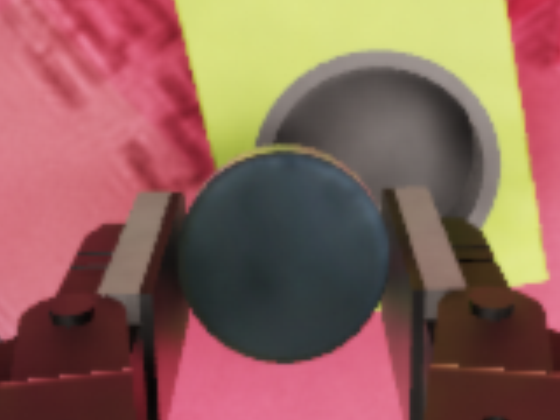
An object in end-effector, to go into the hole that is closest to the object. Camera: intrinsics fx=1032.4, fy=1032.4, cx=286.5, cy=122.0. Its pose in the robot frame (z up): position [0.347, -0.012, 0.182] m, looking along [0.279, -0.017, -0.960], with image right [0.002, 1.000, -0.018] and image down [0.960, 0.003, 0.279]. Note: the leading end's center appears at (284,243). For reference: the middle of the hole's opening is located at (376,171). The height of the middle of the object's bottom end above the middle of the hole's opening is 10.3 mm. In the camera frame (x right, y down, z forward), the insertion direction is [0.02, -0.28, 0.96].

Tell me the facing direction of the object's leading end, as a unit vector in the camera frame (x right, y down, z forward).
[0.00, -0.01, 1.00]
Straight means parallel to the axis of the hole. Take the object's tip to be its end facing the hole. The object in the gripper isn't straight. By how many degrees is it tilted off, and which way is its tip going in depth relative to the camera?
15°, tip away from the camera
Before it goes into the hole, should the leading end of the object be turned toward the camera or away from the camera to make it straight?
toward
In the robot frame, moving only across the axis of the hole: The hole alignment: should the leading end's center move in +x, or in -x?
-x
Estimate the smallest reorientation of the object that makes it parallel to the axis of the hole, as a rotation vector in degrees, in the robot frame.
[1, 16, 0]
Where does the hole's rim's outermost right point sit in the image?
(483,164)
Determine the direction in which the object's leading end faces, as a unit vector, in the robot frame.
[0.27, -0.01, -0.96]
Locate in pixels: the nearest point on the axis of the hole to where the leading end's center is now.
(380,192)
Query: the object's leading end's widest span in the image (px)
200 px
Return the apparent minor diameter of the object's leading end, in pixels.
197 px
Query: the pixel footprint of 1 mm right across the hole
6.0
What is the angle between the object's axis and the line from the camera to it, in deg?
7°
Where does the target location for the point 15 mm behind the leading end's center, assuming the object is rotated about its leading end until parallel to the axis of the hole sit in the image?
(282,283)
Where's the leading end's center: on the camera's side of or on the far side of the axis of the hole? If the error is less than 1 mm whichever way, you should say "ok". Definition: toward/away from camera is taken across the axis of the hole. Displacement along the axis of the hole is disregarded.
far side
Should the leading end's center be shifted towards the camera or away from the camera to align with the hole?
towards
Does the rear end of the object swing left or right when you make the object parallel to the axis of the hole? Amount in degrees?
left, 2°
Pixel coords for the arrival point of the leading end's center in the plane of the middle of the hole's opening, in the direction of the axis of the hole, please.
(285,219)
